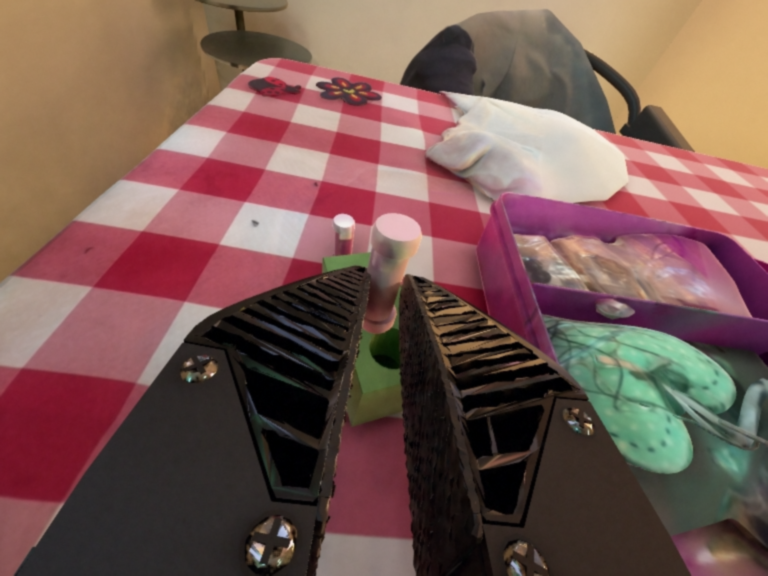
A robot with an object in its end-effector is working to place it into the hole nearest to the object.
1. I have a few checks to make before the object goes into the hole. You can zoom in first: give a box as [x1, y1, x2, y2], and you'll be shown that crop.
[250, 220, 470, 440]
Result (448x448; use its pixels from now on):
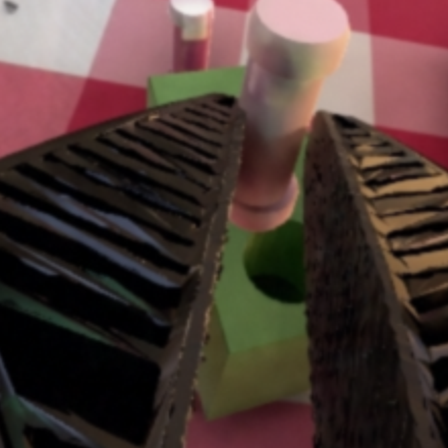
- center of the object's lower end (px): (255, 203)
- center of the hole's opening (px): (289, 259)
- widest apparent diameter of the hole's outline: 93 px
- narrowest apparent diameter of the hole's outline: 81 px
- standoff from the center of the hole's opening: 19.0 mm
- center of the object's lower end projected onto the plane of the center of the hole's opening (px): (239, 258)
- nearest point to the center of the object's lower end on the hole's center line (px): (311, 206)
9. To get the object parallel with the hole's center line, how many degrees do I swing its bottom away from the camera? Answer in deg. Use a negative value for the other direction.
3
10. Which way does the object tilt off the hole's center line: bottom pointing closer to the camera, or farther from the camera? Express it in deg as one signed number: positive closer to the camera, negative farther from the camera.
3
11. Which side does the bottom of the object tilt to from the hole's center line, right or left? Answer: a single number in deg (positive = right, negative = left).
1
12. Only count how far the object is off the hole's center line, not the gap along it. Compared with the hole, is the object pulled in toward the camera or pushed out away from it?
Pulled in
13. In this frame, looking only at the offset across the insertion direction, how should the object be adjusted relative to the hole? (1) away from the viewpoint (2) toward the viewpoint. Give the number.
1
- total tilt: 3°
